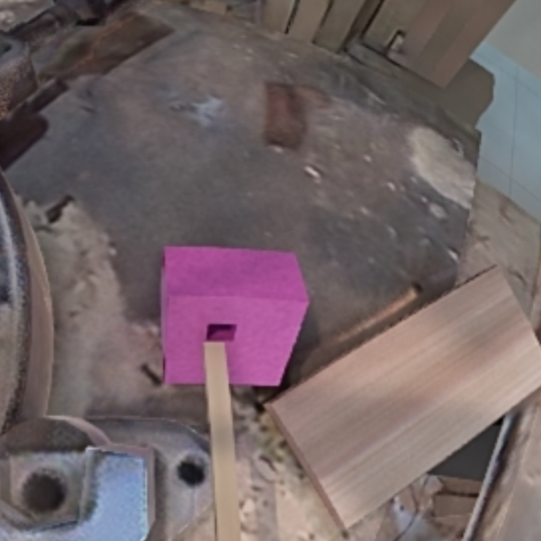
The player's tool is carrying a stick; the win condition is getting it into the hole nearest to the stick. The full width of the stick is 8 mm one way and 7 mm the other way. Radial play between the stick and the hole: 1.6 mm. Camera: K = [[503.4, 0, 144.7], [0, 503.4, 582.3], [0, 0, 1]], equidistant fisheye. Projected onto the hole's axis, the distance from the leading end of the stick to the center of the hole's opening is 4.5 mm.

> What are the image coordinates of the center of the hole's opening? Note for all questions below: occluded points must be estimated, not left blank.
[221, 332]
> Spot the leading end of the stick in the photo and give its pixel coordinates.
[213, 347]
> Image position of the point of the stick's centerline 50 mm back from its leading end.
[223, 462]
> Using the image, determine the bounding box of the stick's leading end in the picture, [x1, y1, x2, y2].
[202, 341, 224, 351]
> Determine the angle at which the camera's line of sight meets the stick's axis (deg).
55°
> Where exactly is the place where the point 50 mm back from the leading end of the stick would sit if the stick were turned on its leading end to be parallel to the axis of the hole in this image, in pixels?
[224, 456]
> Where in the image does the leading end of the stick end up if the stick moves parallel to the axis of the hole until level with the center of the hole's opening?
[212, 338]
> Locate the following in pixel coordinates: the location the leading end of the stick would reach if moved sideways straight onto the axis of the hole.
[222, 340]
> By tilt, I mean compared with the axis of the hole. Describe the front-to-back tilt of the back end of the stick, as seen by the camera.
Leaning away from the camera
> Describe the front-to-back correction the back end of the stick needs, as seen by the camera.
Leaning toward the camera
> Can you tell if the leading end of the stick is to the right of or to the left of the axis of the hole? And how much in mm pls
left, 4 mm
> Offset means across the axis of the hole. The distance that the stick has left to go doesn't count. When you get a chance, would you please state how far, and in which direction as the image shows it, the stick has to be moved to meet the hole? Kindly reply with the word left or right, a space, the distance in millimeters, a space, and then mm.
right 4 mm
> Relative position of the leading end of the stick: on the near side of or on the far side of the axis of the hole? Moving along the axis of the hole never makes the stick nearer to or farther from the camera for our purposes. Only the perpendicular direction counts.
far side
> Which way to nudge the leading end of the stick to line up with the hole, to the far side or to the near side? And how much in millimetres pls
near side, 3 mm
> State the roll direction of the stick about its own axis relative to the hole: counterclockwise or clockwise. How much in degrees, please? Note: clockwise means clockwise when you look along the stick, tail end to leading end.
Can't tell exactly from this view: probably between 16° clockwise and 20° counterclockwise. I'd look again from closer, or from another side.
